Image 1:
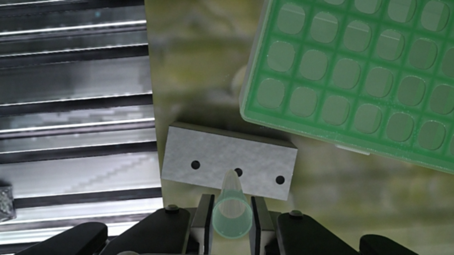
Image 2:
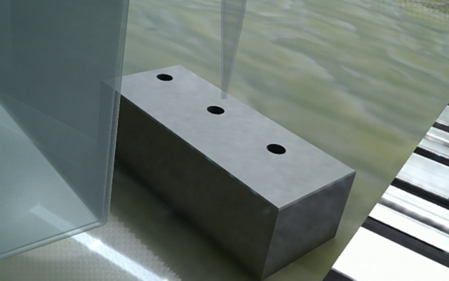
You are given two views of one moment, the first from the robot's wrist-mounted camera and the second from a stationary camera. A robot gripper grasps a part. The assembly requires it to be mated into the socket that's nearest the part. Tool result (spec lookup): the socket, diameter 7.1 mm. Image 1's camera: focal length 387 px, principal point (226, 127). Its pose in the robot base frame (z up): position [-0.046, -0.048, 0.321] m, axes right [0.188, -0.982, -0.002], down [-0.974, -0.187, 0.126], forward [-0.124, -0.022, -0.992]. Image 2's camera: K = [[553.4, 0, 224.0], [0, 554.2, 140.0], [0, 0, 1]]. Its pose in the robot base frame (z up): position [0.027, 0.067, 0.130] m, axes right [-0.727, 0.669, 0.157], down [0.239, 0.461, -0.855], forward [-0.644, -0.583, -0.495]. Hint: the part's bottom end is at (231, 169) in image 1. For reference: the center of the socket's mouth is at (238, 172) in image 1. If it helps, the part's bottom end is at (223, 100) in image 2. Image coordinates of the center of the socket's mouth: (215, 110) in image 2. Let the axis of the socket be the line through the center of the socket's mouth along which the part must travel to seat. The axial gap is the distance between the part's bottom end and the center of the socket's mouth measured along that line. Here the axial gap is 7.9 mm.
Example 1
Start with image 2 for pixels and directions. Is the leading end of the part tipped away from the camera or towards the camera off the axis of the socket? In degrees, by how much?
away, 6.1 deg
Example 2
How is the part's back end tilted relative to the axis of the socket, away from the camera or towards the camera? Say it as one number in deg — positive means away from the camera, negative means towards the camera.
-6.1
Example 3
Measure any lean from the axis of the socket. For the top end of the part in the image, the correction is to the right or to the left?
right
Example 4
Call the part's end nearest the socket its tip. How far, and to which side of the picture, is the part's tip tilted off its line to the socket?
3.4° to the right
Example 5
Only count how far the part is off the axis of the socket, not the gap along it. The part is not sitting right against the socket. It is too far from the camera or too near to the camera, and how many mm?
Too near to the camera, by 6.2 mm.
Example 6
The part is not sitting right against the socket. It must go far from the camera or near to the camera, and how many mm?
Far from the camera, by 6.2 mm.
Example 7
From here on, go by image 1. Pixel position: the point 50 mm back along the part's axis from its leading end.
(231, 179)
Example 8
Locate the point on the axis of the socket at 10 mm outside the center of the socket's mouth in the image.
(238, 175)
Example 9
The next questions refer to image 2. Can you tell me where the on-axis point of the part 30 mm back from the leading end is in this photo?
(231, 27)
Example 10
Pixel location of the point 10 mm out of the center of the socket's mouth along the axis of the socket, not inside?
(219, 87)
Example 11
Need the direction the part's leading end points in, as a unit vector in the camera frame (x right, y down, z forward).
[-0.09, 0.81, 0.58]
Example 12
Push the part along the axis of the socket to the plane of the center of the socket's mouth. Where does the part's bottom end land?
(220, 118)
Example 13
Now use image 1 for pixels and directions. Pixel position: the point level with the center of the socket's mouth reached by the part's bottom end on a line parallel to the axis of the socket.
(231, 167)
